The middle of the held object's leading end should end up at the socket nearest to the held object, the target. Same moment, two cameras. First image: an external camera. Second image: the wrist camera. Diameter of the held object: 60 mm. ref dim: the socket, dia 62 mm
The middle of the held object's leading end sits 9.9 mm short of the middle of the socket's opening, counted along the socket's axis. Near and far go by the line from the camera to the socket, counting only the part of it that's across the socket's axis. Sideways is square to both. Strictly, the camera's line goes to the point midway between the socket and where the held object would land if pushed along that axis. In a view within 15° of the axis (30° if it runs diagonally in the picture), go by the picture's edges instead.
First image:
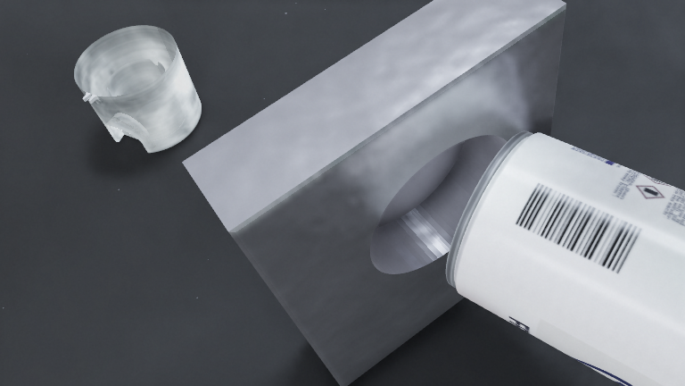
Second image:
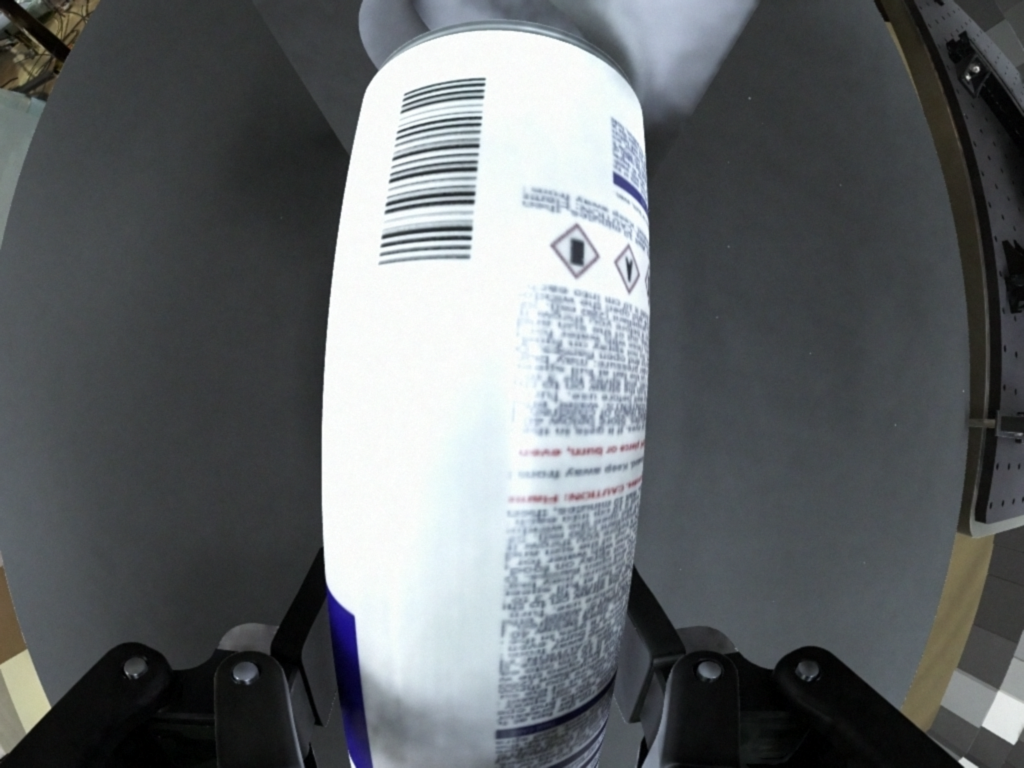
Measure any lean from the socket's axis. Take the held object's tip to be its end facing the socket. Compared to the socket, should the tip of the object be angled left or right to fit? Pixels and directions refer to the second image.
Right.
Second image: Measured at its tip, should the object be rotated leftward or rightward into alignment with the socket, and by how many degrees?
Rightward, 19°
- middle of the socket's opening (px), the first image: (443, 209)
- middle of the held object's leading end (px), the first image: (489, 209)
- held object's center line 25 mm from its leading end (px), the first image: (559, 243)
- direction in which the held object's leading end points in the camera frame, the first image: [-0.79, -0.42, 0.44]
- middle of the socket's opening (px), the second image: (473, 66)
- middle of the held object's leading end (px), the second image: (502, 109)
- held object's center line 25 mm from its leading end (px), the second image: (495, 207)
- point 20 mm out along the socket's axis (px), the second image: (435, 127)
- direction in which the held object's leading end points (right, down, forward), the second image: [0.05, -1.00, 0.02]
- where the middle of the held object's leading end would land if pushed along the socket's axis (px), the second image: (519, 80)
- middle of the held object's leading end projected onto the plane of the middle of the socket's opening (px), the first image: (469, 191)
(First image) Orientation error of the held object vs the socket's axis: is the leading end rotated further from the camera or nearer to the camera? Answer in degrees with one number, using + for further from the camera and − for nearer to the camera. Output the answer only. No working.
-9
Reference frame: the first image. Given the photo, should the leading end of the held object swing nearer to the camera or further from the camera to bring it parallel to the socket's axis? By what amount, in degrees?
further, 9°
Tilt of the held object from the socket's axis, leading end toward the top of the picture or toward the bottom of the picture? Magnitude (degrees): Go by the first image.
down, 18°
